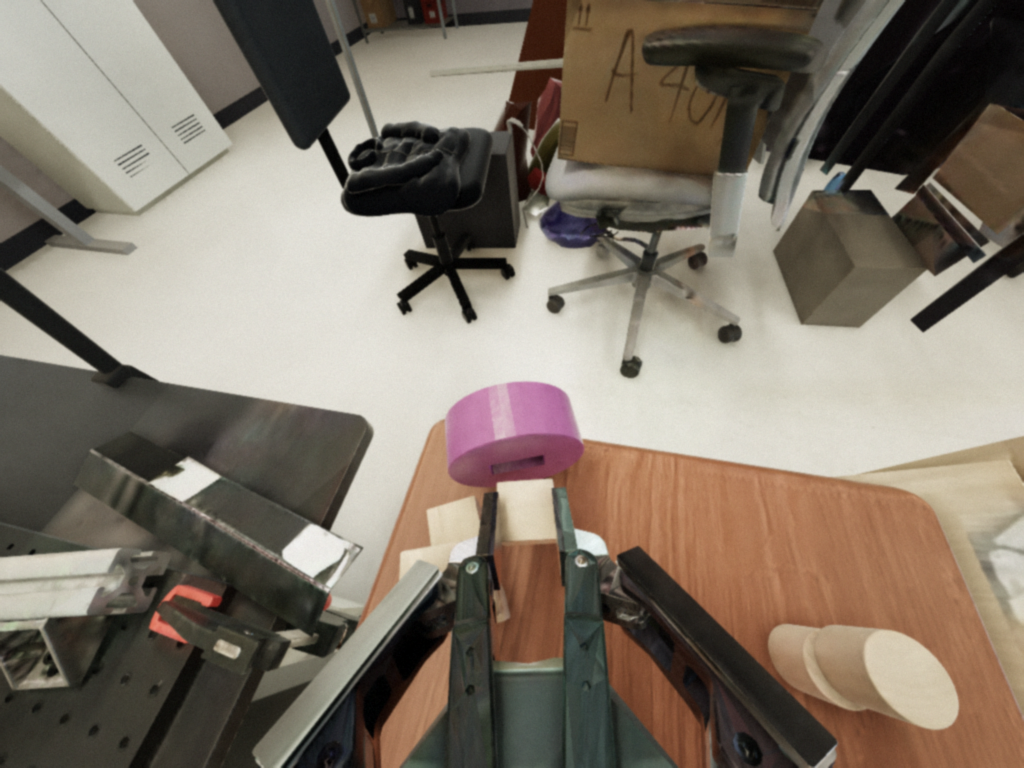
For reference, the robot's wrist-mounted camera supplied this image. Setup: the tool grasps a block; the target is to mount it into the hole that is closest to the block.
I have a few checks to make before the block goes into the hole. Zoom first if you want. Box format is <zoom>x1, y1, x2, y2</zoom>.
<zoom>450, 420, 610, 580</zoom>
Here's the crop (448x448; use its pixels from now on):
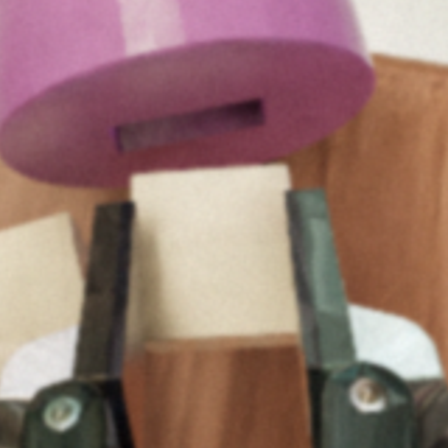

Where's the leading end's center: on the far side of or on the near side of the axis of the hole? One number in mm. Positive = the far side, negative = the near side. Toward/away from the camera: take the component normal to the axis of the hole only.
-2.0
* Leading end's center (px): [211, 179]
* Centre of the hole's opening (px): [188, 126]
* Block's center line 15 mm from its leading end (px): [216, 260]
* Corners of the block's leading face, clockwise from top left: [130, 173], [287, 162], [287, 184], [140, 195]
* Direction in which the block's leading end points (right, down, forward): [-0.04, -0.83, 0.55]
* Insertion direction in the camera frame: [-0.16, -0.82, 0.54]
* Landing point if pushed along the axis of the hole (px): [200, 120]
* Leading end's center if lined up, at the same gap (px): [199, 184]
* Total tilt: 7°
